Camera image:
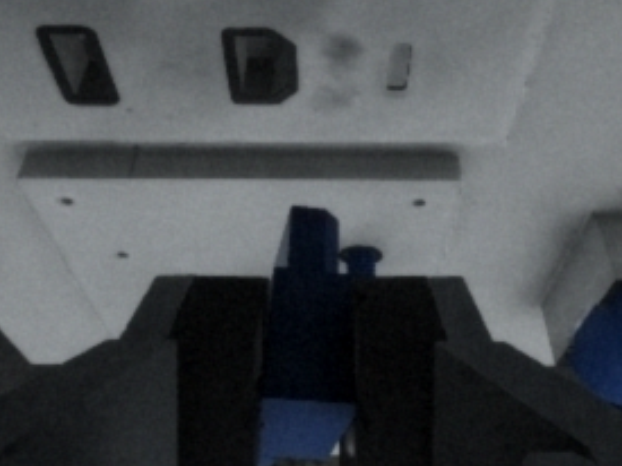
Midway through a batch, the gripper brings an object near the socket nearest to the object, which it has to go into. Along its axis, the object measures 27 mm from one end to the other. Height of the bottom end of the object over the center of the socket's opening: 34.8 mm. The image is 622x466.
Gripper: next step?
Tilt the object's back end 3° to the far side, pivoting on its leading end. Shift the object 10.4 mm left and 1.1 mm to the near side. Then guide it straight in.
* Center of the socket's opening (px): (261, 68)
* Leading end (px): (306, 238)
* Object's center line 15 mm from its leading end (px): (302, 334)
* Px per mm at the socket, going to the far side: 3.3
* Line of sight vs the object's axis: 60°
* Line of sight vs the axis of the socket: 49°
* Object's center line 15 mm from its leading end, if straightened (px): (303, 337)
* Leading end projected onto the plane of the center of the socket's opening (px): (312, 75)
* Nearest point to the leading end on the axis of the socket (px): (242, 231)
